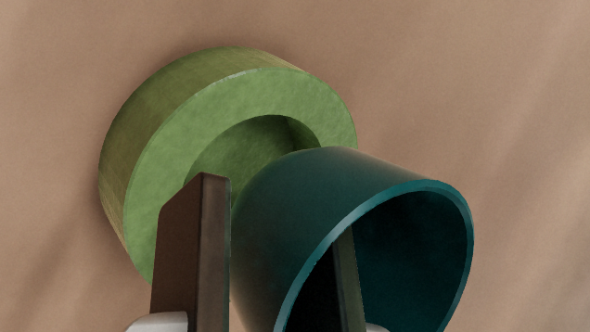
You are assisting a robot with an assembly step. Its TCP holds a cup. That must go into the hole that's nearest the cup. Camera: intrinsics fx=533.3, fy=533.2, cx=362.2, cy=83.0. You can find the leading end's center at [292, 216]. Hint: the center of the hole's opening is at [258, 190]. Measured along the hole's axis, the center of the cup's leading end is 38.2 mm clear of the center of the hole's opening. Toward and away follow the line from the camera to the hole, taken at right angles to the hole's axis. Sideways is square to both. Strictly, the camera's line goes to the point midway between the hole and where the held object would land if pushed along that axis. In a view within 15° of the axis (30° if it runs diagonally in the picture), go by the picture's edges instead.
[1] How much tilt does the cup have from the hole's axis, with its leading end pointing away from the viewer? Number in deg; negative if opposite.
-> -0.3

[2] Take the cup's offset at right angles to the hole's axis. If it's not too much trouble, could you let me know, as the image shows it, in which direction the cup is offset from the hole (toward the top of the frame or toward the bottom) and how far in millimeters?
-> Toward the top of the frame, 1.3 mm

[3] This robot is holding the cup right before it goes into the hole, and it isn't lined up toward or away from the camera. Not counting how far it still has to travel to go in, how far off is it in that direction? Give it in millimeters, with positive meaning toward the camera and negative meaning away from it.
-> +15.0 mm
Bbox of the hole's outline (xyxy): [179, 114, 324, 263]
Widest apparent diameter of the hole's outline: 167 px
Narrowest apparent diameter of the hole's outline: 123 px
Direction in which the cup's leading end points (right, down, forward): [-0.62, -0.29, 0.73]
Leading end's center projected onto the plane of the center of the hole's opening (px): [236, 166]
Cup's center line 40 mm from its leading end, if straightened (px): [375, 291]
